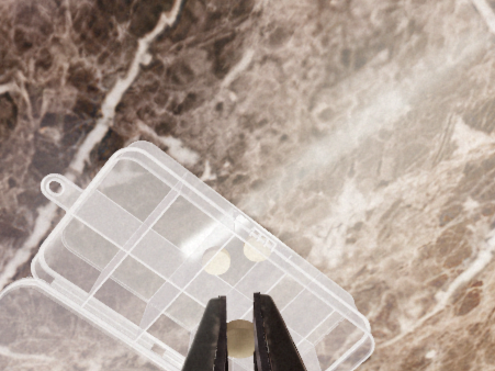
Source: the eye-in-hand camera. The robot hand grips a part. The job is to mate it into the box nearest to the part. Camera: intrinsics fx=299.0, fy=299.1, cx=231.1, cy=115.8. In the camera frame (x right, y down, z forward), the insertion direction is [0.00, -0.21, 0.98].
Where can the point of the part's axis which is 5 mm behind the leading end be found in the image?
[240, 346]
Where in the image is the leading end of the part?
[239, 329]
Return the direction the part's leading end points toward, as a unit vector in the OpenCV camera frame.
[0.00, -0.29, 0.96]
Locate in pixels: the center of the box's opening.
[234, 281]
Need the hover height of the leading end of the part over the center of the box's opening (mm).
20
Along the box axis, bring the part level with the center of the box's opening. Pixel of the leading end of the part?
[238, 281]
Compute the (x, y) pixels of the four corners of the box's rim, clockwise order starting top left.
[235, 235], [285, 272], [233, 324], [183, 290]
